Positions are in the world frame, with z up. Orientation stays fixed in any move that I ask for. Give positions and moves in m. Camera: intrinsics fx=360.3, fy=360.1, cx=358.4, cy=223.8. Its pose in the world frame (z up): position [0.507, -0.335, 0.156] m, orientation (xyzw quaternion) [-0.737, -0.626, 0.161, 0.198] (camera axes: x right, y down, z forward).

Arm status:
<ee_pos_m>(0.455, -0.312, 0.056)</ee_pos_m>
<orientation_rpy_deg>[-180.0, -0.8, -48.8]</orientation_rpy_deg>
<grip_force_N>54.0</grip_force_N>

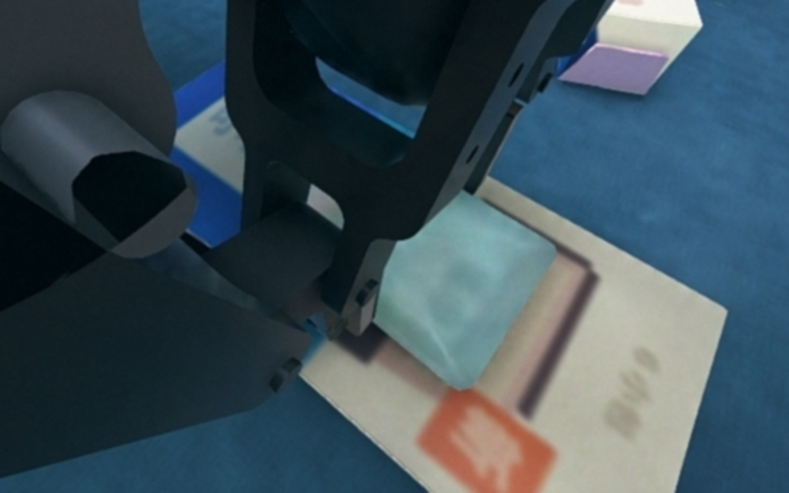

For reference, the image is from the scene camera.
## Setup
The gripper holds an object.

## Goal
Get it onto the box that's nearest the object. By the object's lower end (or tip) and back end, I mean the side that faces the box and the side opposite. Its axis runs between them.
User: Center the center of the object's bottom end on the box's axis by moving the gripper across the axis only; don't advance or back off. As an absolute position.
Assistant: (0.448, -0.323, 0.056)
